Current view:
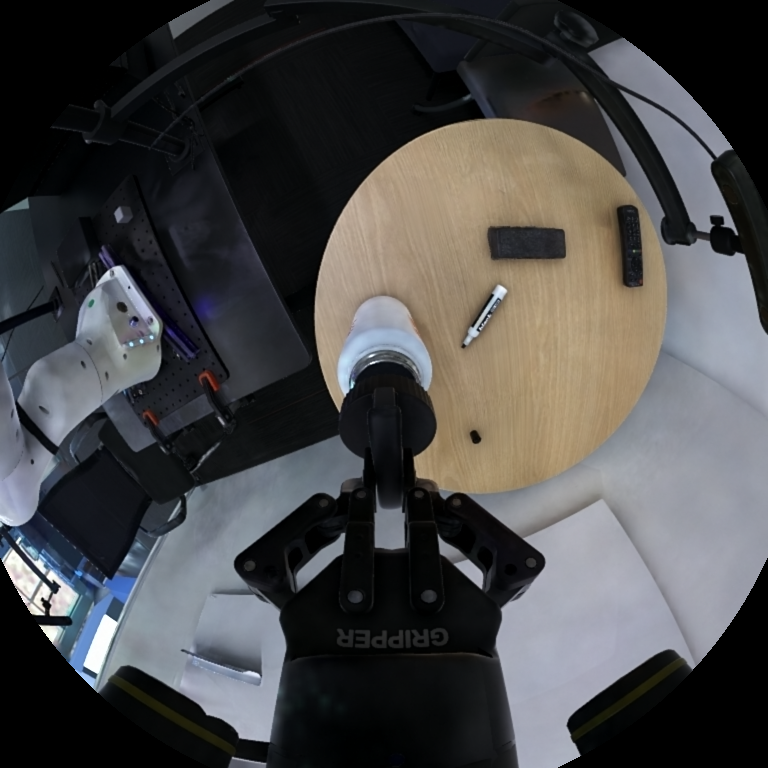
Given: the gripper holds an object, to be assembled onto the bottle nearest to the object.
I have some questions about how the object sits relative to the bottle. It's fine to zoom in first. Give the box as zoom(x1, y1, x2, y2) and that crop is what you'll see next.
zoom(280, 300, 490, 510)
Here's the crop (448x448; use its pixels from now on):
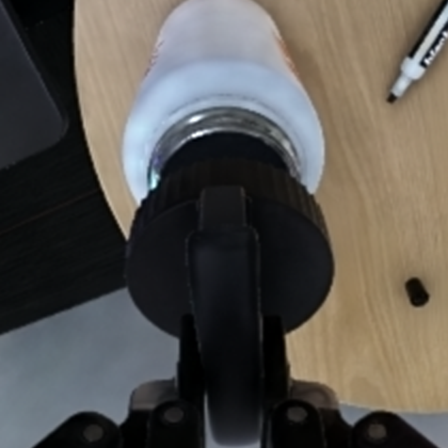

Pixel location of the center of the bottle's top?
[225, 196]

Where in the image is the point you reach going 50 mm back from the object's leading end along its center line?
[231, 348]

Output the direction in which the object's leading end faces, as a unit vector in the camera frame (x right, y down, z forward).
[-0.01, -0.55, 0.83]

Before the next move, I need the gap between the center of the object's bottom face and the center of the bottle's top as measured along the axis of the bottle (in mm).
31 mm

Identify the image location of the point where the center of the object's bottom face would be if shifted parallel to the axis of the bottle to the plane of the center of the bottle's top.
[226, 197]

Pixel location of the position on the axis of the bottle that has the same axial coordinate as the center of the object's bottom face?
[227, 237]

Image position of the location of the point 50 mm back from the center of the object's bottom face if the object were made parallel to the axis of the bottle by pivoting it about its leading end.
[232, 331]

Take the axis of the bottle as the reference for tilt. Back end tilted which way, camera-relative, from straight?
Away from the camera.

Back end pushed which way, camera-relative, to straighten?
Toward the camera.

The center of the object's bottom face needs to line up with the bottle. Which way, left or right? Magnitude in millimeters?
0 mm
